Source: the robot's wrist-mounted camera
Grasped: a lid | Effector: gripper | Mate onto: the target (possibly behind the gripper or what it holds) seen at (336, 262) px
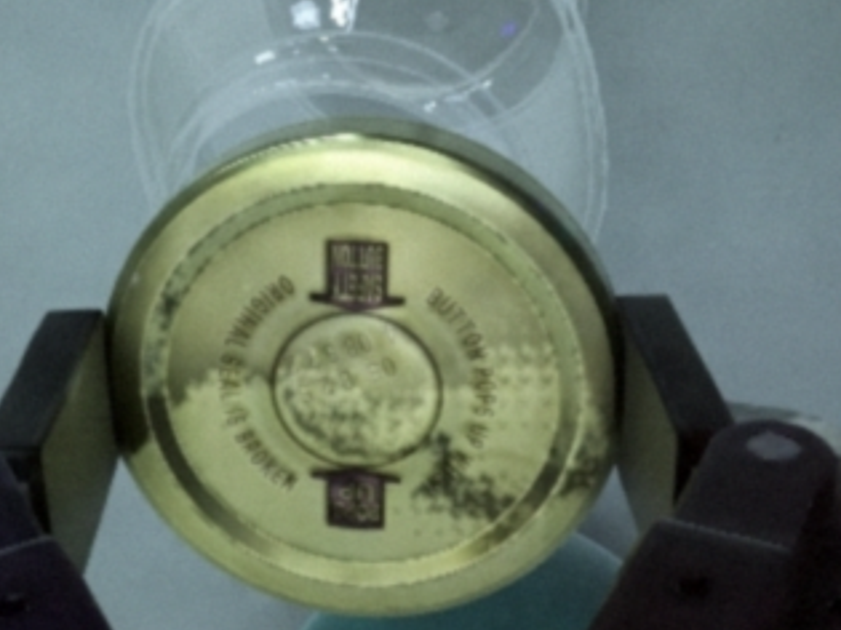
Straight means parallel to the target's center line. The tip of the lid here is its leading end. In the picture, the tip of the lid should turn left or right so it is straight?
left
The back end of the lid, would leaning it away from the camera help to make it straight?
Yes
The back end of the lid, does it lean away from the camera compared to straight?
No
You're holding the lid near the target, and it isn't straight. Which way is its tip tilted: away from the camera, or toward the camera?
away
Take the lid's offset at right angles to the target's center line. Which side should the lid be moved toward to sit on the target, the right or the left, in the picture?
left
